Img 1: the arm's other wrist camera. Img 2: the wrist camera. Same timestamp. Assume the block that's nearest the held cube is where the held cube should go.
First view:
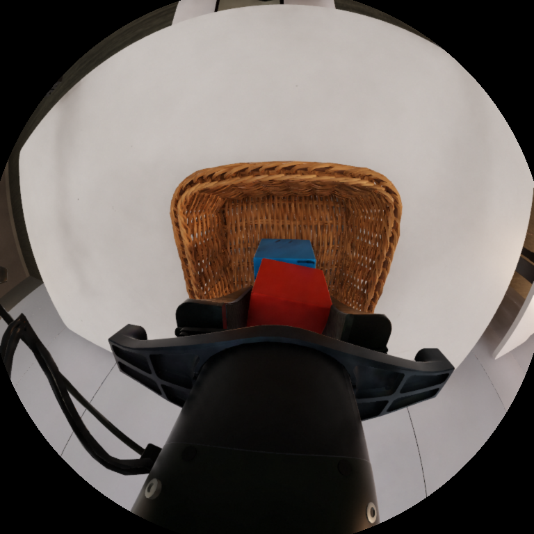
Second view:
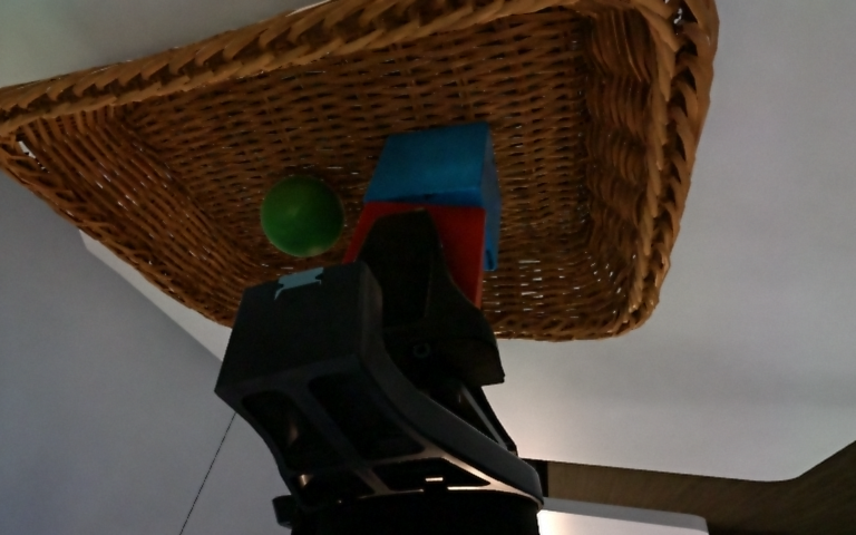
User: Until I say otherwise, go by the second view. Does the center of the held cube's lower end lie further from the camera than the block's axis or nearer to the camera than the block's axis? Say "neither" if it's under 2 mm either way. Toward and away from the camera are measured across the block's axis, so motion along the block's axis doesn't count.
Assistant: Further

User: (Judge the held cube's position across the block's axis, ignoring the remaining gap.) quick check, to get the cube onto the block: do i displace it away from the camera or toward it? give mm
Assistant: toward the camera, 3.1 mm

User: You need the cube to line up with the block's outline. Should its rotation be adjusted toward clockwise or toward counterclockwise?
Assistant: It should be adjusted toward counterclockwise.

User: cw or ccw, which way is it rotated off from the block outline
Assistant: cw
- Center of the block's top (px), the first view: (283, 285)
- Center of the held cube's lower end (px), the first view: (286, 289)
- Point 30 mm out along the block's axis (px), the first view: (282, 308)
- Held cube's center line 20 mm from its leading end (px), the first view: (285, 303)
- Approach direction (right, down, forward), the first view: [0.11, -0.45, 0.89]
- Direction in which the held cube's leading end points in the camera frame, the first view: [0.11, -0.45, 0.89]
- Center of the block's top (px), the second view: (433, 238)
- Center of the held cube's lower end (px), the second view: (429, 244)
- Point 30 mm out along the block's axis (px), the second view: (422, 292)
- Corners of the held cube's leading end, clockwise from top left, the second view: (365, 199), (486, 206), (482, 282), (384, 274)
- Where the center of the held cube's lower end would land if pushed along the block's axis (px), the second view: (429, 242)
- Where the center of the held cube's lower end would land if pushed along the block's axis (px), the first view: (286, 288)

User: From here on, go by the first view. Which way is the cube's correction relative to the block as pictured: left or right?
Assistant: Left
